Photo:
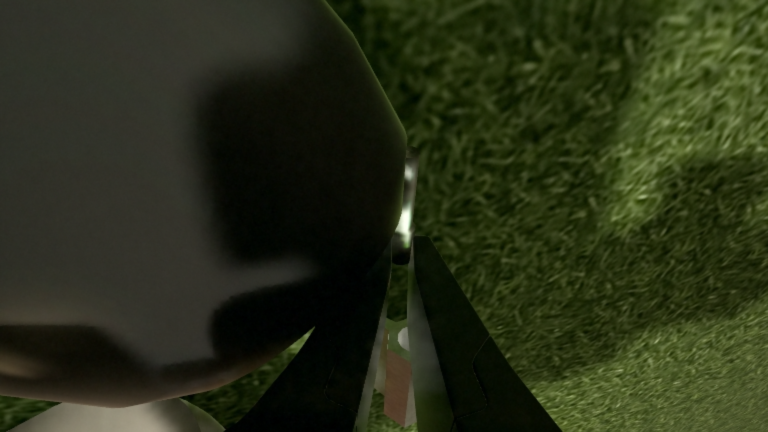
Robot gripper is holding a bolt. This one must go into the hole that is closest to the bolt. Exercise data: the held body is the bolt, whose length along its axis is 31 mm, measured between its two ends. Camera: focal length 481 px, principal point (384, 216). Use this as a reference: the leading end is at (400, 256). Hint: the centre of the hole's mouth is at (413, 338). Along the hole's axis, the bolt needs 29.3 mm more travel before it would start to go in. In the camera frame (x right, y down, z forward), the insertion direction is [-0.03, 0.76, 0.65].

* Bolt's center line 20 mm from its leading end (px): (405, 193)
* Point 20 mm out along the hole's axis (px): (418, 292)
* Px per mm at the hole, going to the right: 3.6
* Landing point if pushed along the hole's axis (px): (395, 327)

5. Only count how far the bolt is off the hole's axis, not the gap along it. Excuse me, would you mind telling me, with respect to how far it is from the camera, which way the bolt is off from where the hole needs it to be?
Too far from the camera

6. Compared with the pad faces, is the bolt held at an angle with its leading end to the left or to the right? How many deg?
Right, 1°

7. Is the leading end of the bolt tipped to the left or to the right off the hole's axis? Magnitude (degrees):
Left, 1°

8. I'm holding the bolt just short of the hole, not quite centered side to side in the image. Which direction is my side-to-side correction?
Rightward.

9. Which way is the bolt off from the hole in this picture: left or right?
left

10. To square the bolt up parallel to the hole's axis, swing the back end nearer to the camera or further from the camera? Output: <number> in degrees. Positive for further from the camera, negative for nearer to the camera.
1
